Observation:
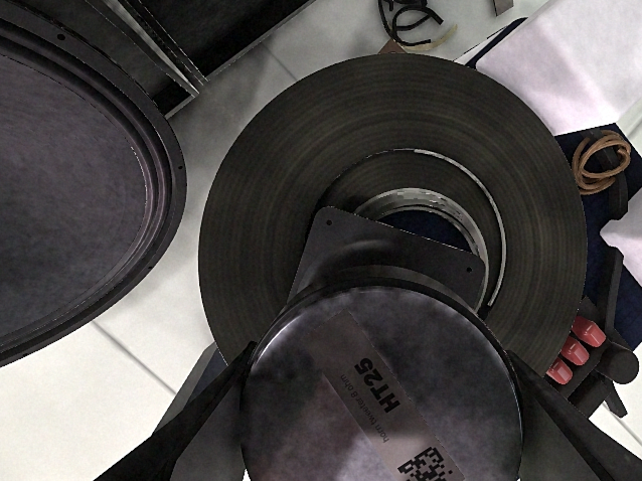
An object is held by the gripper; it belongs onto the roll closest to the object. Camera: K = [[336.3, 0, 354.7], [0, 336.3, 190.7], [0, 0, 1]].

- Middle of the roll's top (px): [410, 254]
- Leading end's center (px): [375, 312]
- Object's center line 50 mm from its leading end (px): [376, 360]
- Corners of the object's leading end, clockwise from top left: [320, 202], [487, 258], [430, 423], [267, 364]
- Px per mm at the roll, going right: 1.7
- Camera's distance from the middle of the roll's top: 20.0 cm
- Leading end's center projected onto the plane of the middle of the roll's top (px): [370, 303]
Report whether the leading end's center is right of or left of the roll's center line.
Left
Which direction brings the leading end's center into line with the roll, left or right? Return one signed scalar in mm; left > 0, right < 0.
-23
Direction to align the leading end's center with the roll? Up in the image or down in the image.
Up
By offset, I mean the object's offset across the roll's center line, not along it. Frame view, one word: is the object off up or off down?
down
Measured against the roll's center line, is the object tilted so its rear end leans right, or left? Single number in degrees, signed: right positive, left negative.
-12
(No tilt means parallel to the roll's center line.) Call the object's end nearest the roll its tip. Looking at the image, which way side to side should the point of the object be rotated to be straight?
Left
